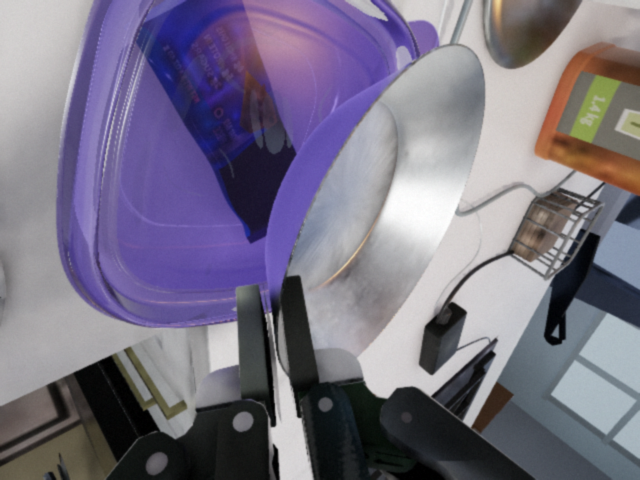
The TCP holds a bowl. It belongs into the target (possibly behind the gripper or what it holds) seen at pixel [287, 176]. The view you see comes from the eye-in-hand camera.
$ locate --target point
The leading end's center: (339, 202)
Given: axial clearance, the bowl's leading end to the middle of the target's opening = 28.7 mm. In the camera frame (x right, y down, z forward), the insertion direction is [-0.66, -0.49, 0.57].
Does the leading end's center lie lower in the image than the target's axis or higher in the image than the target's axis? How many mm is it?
higher, 2.8 mm

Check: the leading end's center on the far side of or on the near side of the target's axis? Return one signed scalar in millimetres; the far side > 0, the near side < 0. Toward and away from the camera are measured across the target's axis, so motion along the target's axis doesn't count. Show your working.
Leading end at (339, 202), target at (287, 176)
Gap along the axis ≈ 28.7 mm
Pushed straight in, it lands at (296, 173)
Its miss has a component of 5.7 px to the far side
Scale that way ≈ 1.53 px/mm
Offset = 5.7 / 1.53 = 3.7 mm
Answer: 3.7

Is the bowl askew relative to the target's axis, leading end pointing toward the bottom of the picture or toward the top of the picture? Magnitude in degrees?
down, 6°

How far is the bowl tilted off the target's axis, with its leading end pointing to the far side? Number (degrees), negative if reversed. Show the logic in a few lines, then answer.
Leading end at (339, 202)
20 mm back along its center line: (379, 222)
If it were straight, that would be at (374, 225)
The difference has a component of 3.3 px to the far side
At about 1.28 px/mm, that's 3.3 / 1.28 = 2.6 mm
Its rear end leans asin(2.6 / 20) = 7° that way, so its leading end points to the near side
Answer: -7

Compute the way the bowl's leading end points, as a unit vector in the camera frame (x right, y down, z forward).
[-0.77, -0.44, 0.46]

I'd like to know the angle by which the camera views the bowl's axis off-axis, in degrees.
62°
